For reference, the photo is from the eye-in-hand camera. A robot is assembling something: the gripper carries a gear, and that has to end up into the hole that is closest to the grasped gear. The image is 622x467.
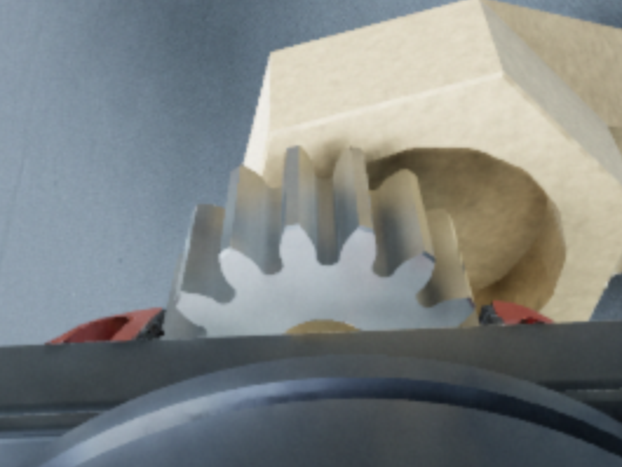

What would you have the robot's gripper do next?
Tilt the gear's back end 9° away from the camera, pivoting on its leading end. Move the gear 17 mm right and 6 mm away from the camera. Then slide it straight in.
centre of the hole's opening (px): [429, 263]
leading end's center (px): [320, 274]
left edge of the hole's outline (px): [293, 277]
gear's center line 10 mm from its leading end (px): [321, 309]
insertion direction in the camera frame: [-0.04, -0.60, 0.80]
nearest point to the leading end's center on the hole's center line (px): [435, 295]
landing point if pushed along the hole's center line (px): [318, 243]
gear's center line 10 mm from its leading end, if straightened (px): [321, 318]
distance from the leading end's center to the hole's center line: 18 mm
